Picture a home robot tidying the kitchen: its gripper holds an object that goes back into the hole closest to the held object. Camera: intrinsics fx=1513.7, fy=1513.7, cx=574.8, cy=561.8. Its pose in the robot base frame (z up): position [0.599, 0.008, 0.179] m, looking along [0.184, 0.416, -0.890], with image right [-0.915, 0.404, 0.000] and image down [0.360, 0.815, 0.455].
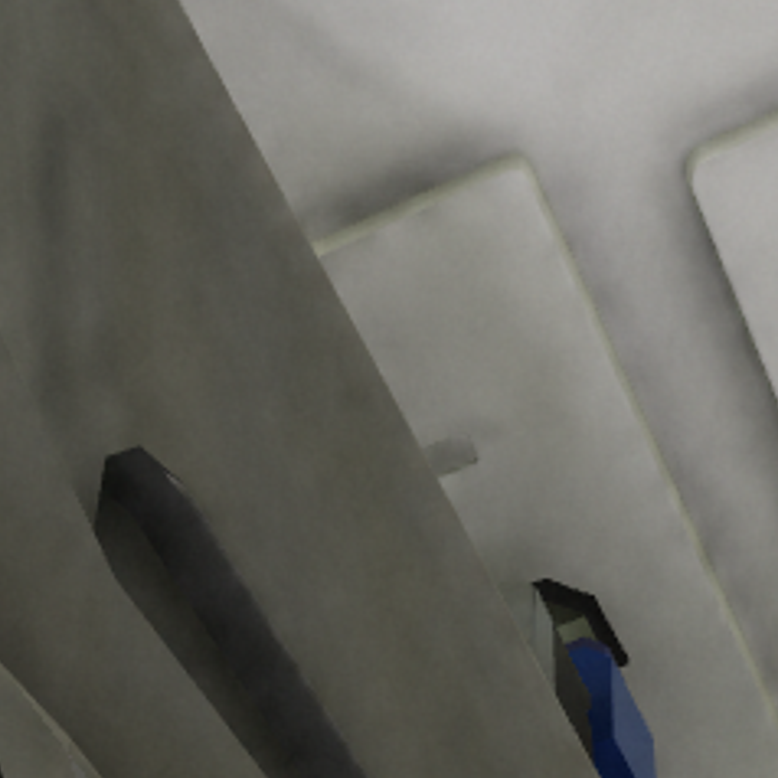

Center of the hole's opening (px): [520, 648]
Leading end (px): [548, 681]
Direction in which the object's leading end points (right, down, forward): [0.01, -0.46, 0.89]
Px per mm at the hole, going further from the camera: 6.9
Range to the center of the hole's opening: 18.9 cm

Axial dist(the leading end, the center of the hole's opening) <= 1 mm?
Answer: No
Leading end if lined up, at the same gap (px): [517, 694]
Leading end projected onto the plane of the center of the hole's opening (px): [549, 636]

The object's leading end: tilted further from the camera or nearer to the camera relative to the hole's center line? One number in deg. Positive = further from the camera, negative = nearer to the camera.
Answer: 0

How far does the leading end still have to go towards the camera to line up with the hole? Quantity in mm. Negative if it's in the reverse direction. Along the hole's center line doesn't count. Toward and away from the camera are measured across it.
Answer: -1.9

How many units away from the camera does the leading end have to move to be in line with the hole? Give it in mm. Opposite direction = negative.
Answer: 1.9

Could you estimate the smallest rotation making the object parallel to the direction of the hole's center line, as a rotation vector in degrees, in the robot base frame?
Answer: [0, 0, 0]

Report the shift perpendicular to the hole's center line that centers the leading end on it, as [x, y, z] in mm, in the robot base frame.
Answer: [4.1, 0.1, 0.0]

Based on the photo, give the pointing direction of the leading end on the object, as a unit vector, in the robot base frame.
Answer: [-0.01, 0.00, -1.00]
